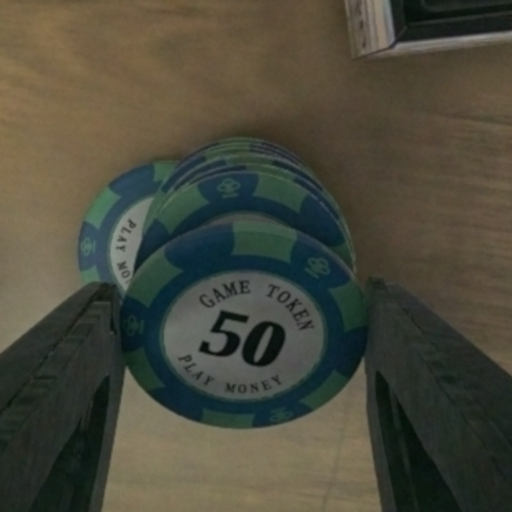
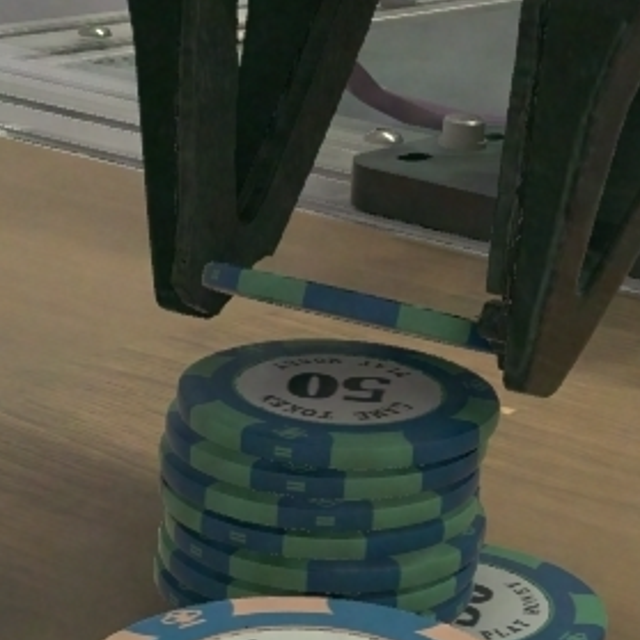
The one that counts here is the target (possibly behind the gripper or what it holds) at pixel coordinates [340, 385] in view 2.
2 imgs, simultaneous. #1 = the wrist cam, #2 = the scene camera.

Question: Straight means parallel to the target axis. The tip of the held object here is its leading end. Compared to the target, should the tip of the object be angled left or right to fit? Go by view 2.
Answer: Right.

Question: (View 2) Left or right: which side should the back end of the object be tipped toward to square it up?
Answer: Left

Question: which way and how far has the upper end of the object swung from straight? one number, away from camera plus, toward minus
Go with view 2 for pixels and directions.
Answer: +18°

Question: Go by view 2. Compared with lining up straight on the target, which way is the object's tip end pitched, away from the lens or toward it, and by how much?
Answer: Toward the lens, 18°

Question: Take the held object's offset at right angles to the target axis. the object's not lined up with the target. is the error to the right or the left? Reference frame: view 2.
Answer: to the right

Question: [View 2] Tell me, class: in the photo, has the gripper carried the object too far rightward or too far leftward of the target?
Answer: It has carried it too far rightward.

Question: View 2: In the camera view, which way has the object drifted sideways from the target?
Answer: To the right

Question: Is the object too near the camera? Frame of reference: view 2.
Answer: No

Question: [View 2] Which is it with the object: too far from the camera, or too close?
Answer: Too far from the camera, 3.4 mm.
